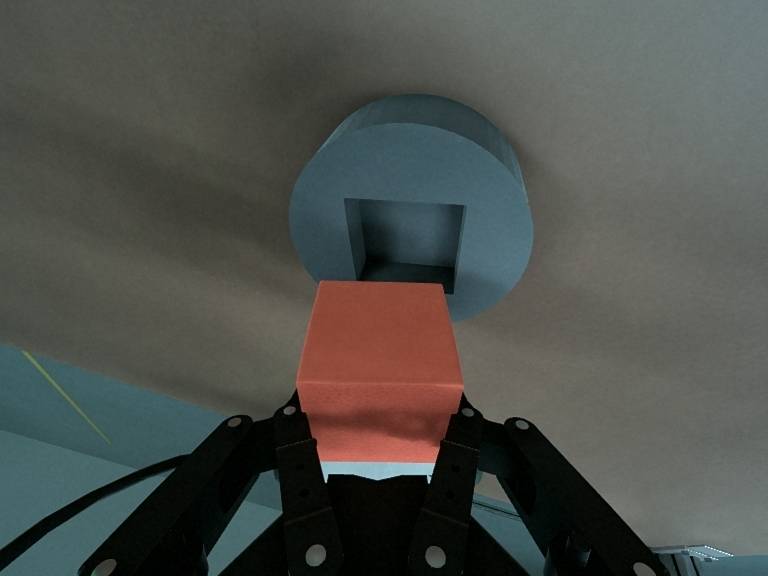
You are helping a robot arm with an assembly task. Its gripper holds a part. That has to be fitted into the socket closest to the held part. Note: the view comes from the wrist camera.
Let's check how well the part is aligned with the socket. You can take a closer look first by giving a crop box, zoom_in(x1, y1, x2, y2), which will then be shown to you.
zoom_in(220, 110, 580, 470)
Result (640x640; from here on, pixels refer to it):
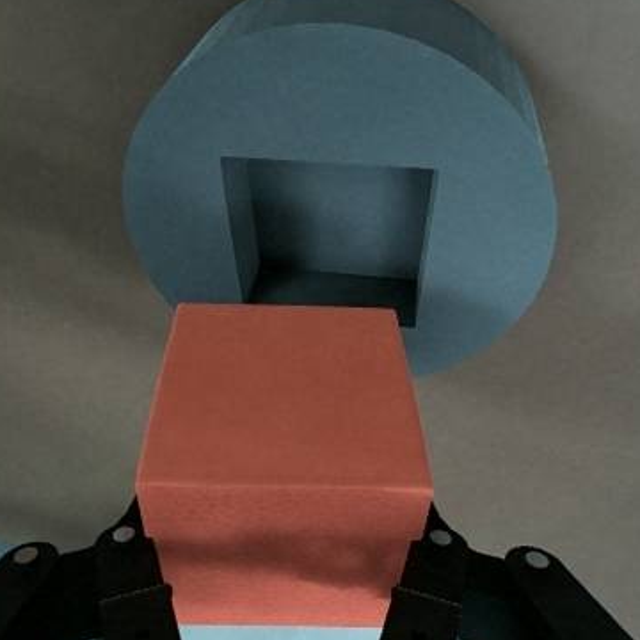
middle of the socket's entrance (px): [326, 250]
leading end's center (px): [285, 382]
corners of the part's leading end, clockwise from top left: [178, 301], [396, 306], [371, 447], [194, 443]
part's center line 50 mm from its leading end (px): [282, 527]
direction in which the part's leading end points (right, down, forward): [0.00, -0.62, 0.79]
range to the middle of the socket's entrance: 18.4 cm
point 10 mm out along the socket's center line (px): [321, 270]
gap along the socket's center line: 32.3 mm
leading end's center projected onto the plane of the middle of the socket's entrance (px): [302, 311]
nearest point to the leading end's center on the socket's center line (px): [309, 321]
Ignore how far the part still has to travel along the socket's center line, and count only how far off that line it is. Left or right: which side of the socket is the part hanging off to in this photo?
left
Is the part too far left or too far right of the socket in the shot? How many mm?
Left, 2.7 mm
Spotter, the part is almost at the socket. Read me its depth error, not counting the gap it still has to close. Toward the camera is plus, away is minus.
-28.8 mm
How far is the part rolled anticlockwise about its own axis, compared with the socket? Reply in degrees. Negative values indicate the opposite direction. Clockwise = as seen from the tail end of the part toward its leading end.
-3
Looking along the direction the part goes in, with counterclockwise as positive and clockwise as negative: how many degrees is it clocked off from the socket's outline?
-3°
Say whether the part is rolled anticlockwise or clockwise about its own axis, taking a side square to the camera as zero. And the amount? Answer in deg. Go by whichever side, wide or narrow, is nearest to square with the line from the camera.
0°
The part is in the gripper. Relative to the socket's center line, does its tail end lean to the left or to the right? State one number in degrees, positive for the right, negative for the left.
9
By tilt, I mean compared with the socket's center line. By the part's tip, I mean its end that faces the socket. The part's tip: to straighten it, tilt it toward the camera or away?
Toward, by 8°.
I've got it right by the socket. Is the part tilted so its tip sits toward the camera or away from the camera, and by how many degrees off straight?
Tip away from the camera, 8°
